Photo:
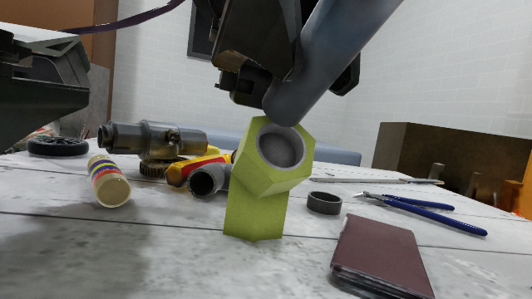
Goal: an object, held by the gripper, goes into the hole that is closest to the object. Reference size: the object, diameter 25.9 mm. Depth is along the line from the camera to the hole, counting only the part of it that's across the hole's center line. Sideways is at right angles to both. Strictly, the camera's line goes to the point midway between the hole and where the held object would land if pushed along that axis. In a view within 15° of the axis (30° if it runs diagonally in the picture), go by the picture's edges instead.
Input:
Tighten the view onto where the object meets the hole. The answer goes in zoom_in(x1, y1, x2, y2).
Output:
zoom_in(170, 0, 410, 240)
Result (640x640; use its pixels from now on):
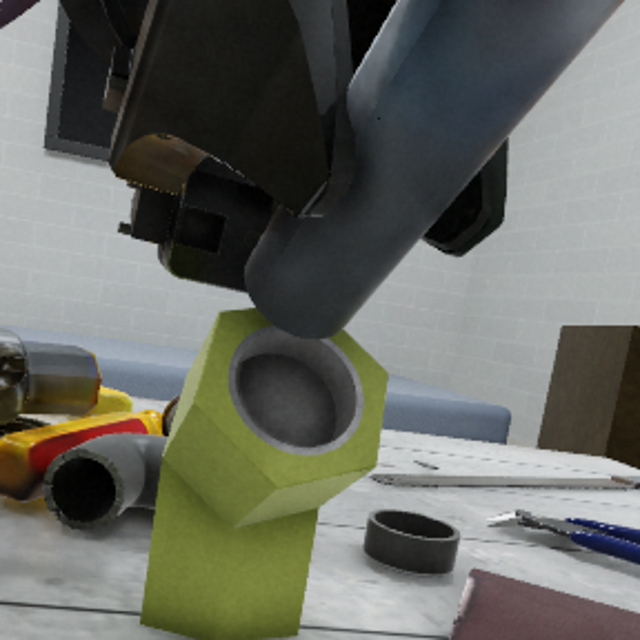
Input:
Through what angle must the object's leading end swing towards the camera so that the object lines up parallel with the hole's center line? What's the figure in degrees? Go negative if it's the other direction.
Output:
-6
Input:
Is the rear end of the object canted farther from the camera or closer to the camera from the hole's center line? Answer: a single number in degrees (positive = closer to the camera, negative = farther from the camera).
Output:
-6
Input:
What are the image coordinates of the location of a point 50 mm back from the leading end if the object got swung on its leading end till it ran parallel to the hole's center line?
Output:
(412, 119)
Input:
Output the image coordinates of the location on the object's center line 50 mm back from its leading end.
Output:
(428, 107)
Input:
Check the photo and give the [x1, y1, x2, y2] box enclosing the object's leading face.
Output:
[243, 245, 350, 340]
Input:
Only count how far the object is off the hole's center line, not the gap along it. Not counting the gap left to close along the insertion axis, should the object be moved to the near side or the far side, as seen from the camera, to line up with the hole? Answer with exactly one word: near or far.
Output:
near
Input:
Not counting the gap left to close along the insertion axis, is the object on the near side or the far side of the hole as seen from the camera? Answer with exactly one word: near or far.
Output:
far
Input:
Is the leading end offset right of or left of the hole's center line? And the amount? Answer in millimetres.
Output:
left, 12 mm
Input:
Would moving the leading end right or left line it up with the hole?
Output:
right
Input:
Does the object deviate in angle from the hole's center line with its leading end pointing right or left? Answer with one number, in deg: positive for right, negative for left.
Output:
-1
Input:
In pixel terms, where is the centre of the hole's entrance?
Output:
(297, 387)
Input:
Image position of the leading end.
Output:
(298, 291)
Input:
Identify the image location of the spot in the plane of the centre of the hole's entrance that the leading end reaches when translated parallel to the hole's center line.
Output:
(289, 304)
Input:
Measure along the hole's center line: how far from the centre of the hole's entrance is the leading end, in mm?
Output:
6 mm
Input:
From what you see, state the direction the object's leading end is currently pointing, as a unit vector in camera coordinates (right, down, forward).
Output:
[-0.37, 0.47, 0.80]
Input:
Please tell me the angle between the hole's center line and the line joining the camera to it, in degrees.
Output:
34°
